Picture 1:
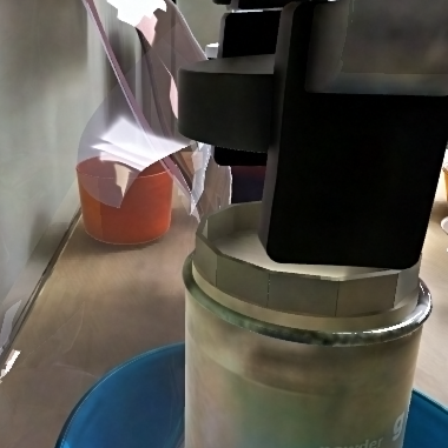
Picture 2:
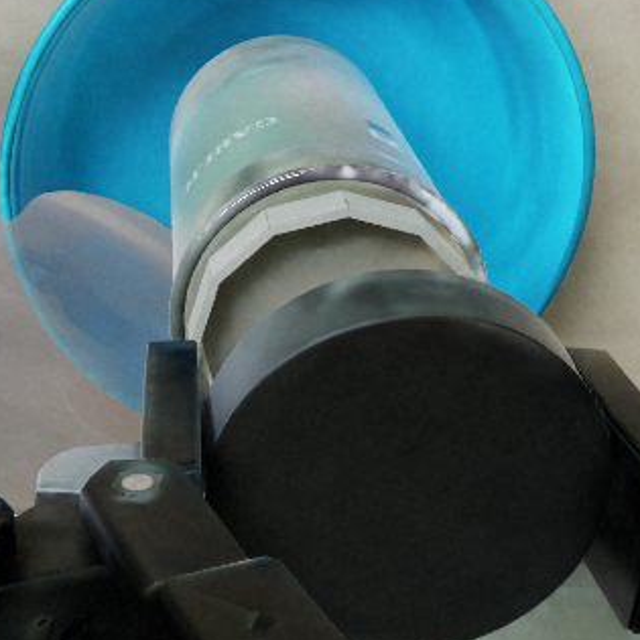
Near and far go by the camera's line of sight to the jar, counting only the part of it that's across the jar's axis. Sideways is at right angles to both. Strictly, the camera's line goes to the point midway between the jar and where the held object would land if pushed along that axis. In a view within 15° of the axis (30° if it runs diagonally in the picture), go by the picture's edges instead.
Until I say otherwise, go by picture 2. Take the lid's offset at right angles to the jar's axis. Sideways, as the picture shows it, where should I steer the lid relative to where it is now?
Further left
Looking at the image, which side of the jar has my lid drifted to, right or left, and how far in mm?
Right, 2.7 mm
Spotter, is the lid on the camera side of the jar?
No
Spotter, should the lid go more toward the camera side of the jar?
Yes
